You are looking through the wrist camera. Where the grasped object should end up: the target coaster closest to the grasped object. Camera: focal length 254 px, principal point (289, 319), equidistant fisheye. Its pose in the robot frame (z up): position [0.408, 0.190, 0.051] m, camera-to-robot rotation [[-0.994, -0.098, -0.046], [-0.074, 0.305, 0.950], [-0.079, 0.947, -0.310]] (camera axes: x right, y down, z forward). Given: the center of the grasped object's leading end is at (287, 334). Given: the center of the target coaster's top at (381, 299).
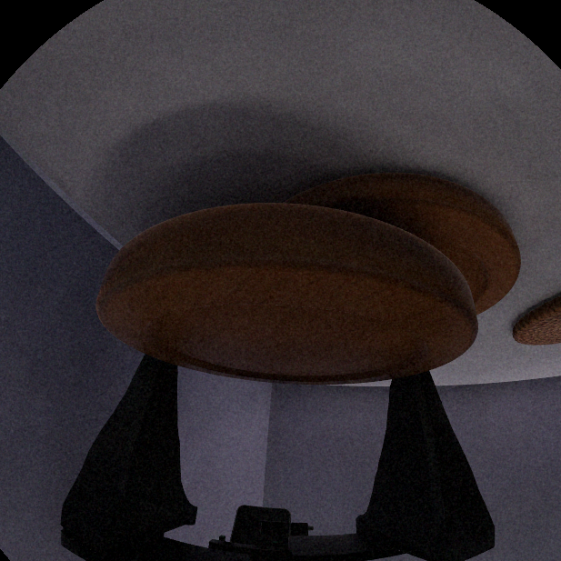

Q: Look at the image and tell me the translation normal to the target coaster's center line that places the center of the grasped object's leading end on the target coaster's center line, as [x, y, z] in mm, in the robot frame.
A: [-29.8, 5.5, 0.0]
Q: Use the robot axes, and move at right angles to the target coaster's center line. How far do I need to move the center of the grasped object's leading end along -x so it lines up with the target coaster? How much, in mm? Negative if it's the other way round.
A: 29.8
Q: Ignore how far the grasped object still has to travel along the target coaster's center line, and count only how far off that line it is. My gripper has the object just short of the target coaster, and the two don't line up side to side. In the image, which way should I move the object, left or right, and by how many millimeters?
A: Right, 27.4 mm
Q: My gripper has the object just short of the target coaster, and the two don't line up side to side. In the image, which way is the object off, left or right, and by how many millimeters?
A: Left, 27.4 mm
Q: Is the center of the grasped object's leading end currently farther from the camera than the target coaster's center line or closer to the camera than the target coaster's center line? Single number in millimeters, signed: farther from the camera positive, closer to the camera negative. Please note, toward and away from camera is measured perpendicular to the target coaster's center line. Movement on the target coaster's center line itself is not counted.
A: -13.0
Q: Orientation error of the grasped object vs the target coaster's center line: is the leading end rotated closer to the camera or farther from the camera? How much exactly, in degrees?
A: Farther, 3°
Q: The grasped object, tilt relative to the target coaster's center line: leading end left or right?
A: Left
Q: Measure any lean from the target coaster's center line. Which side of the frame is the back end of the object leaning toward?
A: Right
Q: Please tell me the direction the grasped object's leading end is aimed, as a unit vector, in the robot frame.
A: [0.02, 0.06, -1.00]
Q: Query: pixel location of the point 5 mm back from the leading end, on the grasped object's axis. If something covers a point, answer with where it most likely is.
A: (285, 352)
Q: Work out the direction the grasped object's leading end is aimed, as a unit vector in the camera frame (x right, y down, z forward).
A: [0.06, -0.93, 0.37]
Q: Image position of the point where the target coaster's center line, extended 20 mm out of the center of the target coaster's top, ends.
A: (383, 361)
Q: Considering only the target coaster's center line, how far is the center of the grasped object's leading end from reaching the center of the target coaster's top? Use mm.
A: 15.8 mm
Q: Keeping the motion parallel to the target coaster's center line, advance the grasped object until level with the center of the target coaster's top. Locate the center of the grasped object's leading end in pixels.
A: (291, 280)
